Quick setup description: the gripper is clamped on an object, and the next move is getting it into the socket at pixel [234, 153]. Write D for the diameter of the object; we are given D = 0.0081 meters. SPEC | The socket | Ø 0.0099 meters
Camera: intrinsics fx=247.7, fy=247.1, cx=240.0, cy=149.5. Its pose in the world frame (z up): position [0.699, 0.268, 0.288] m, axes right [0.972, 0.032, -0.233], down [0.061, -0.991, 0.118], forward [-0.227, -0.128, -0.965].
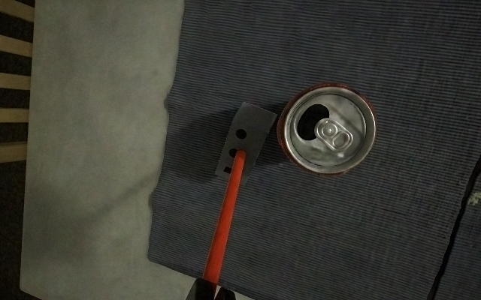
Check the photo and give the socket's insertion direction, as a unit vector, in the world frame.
[0.00, 0.42, -0.91]

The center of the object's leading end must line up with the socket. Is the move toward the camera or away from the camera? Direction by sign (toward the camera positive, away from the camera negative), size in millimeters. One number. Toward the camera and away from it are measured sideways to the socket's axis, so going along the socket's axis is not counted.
-9.1

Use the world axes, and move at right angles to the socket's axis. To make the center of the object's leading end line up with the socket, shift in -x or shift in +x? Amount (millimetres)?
9.0 mm -x

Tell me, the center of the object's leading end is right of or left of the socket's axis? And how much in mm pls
5.8 mm right

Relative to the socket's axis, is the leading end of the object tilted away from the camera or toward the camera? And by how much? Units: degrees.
1° toward

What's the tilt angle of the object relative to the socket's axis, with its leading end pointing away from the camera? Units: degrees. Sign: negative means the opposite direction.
-1

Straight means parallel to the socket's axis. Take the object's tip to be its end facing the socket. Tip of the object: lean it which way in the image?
Right

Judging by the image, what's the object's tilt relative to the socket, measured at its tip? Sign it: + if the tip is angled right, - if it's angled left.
-5°

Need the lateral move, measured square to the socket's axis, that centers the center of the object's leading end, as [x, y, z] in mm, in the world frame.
[-9.0, -5.4, -2.5]
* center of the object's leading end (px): x=241, y=152
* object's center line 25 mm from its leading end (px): x=236, y=171
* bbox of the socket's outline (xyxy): [228, 148, 239, 157]
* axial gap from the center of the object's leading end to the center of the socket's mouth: 7.9 mm
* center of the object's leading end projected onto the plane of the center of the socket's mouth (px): x=243, y=148
